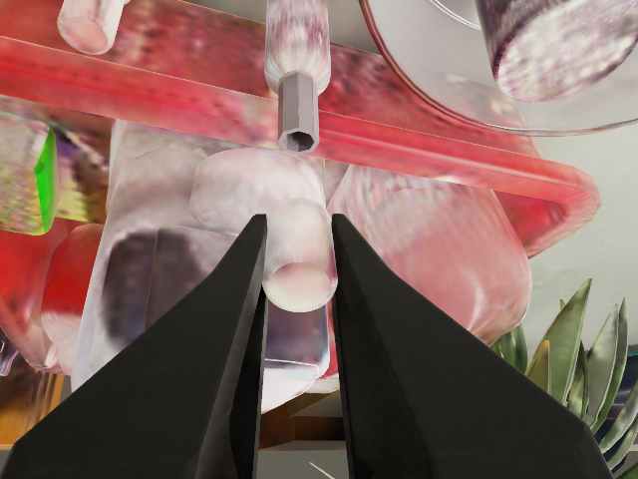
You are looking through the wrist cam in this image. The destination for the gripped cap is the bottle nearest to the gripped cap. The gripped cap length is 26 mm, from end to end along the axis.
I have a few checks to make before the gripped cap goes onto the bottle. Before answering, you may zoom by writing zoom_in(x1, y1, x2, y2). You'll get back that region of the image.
zoom_in(80, 0, 470, 390)
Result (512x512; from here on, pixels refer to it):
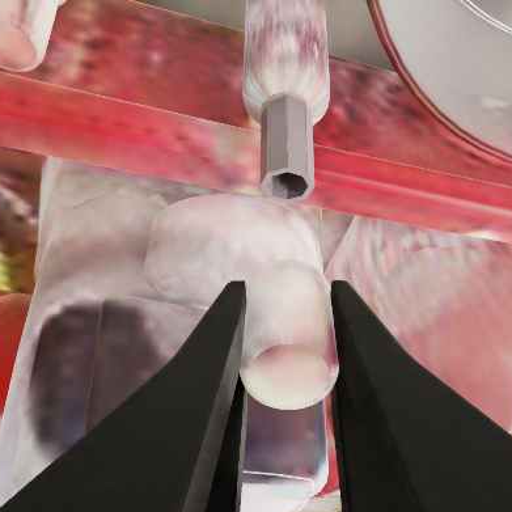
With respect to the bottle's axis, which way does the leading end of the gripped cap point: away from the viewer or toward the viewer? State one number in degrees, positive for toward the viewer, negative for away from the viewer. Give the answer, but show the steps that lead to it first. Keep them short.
If it were straight, the gripped cap would be seen about 60° from end-on
It's seen about 32° from end-on
Its rear end leans 60 - 32 = 28° toward the viewer, so its leading end points away from the viewer
=> -28
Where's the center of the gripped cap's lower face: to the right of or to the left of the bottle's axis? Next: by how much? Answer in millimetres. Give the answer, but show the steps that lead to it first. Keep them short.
Leading end at (289, 293), bottle at (287, 186)
Gap along the axis ≈ 31.9 mm
Pushed straight on, it lands at (288, 171)
Its miss has a component of 1.1 px to the right
Scale that way ≈ 4.34 px/mm
Offset = 1.1 / 4.34 = 0.3 mm
=> right, 0.3 mm
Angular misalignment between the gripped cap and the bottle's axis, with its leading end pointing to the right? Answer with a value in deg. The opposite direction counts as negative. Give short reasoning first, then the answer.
Leading end at (289, 293)
20 mm back along its center line: (289, 354)
If it were straight, that would be at (290, 386)
The difference has a component of 1.3 px to the left
At about 5.53 px/mm, that's 1.3 / 5.53 = 0.2 mm
Its rear end leans asin(0.2 / 20) = 1° that way, so its leading end points to the right
=> 1
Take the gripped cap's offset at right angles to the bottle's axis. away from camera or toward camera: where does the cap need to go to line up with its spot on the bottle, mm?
away from camera, 5.1 mm
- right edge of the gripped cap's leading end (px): (331, 293)
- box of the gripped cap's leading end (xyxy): [248, 257, 330, 327]
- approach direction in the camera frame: [-0.03, -0.88, 0.47]
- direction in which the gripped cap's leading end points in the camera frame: [-0.03, -0.56, 0.83]
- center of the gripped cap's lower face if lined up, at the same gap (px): (288, 305)
